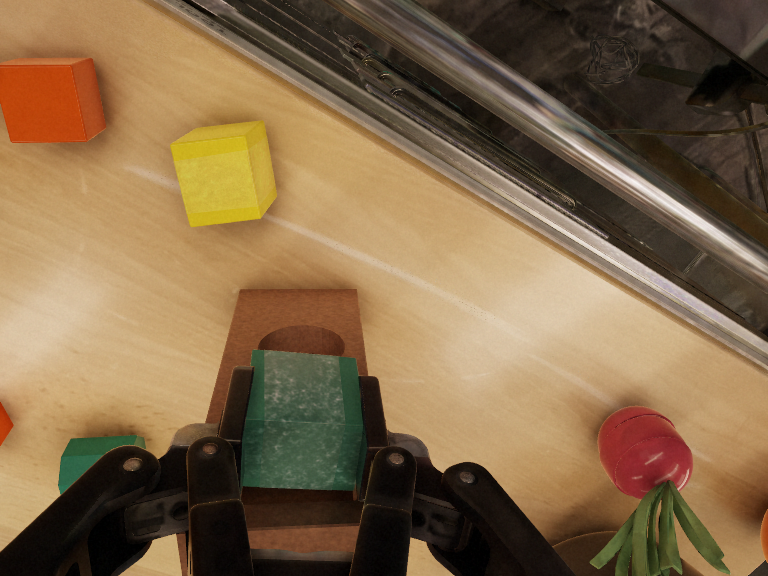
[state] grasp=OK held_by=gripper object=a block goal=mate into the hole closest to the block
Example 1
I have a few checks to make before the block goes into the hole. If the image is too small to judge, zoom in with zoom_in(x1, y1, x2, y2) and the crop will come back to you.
zoom_in(160, 300, 410, 550)
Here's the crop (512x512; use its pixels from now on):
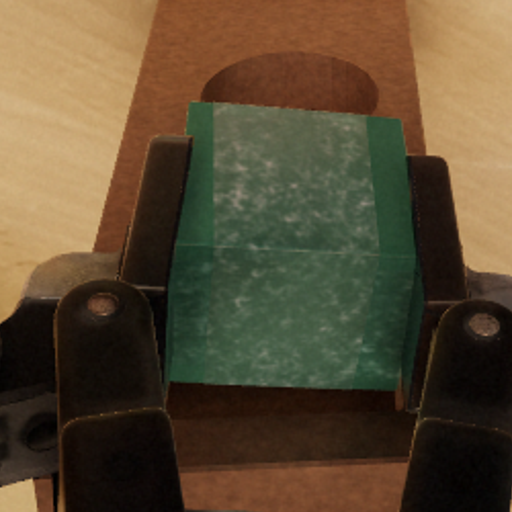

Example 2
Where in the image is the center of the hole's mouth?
(280, 322)

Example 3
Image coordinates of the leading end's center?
(279, 303)

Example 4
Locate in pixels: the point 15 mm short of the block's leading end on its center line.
(290, 231)

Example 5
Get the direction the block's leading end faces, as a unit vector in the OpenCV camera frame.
[-0.18, 0.90, 0.41]

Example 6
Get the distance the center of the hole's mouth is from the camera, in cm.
22.3 cm

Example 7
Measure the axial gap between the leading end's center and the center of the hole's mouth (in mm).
6

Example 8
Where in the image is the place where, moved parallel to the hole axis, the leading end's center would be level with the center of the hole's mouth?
(280, 331)

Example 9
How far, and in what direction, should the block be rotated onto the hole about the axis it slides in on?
1.7 degrees clockwise

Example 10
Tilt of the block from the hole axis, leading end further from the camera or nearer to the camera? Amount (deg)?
0.3° nearer

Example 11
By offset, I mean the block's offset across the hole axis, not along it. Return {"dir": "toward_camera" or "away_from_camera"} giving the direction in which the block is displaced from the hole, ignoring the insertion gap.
{"dir": "toward_camera"}

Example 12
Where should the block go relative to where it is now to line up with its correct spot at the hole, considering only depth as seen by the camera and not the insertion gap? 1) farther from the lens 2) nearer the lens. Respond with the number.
1

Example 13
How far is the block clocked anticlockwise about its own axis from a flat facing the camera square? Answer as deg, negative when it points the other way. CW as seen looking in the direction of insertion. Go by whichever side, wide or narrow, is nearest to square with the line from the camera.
5.5

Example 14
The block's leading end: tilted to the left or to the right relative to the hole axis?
Left

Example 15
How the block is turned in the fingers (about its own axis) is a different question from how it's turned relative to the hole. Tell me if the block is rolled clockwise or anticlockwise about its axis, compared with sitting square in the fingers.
Anticlockwise
